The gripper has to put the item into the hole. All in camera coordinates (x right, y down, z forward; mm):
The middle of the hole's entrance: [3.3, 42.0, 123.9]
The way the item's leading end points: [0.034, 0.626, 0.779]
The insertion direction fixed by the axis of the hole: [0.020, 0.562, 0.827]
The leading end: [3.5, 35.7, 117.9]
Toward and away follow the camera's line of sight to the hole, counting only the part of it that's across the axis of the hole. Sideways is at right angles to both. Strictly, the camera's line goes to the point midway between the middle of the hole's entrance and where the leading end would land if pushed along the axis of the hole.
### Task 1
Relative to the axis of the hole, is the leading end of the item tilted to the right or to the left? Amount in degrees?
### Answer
right, 1°
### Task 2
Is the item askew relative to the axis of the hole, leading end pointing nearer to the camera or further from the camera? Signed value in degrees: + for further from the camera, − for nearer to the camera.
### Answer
-5
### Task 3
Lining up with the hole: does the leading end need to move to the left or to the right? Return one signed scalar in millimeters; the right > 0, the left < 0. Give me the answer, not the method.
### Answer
-0.4
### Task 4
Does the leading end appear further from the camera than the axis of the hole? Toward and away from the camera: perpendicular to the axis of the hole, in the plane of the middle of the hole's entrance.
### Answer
yes
